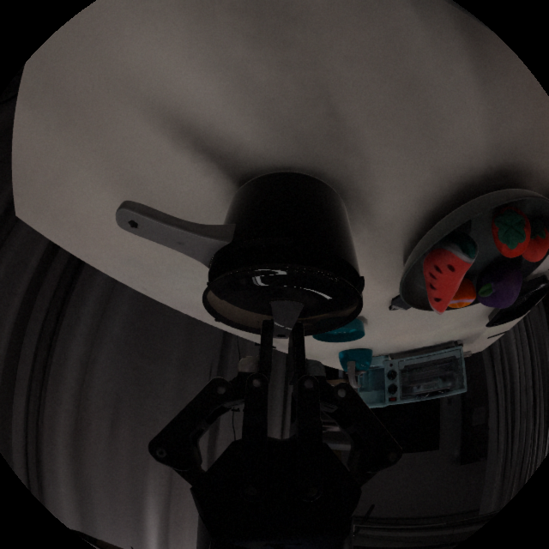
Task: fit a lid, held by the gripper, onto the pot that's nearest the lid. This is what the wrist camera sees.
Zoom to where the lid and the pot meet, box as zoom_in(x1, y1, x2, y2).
zoom_in(90, 120, 420, 450)
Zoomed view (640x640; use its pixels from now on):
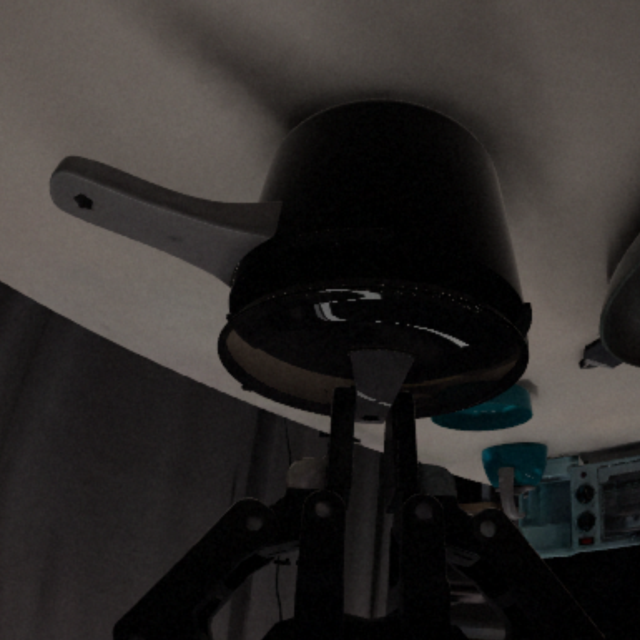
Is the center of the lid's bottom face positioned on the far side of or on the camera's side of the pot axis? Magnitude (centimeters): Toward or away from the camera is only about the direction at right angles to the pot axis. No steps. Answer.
Camera's side, 0.04 cm
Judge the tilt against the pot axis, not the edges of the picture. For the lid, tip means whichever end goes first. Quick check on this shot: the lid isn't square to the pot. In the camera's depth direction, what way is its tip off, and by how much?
Away from the camera, 2.0°
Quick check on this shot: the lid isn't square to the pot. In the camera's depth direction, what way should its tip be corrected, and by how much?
Toward the camera, 2.0°
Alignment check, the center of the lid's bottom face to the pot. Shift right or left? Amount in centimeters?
Right, 0.05 cm
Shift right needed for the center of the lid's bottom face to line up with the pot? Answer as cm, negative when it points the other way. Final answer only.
+0.05
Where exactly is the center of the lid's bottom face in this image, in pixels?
[372, 363]
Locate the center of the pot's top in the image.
[375, 332]
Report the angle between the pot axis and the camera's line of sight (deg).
63.6 deg
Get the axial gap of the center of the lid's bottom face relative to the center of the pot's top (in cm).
1.28 cm
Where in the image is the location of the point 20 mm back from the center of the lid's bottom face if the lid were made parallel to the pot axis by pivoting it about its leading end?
[369, 415]
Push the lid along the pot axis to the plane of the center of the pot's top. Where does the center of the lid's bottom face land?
[374, 332]
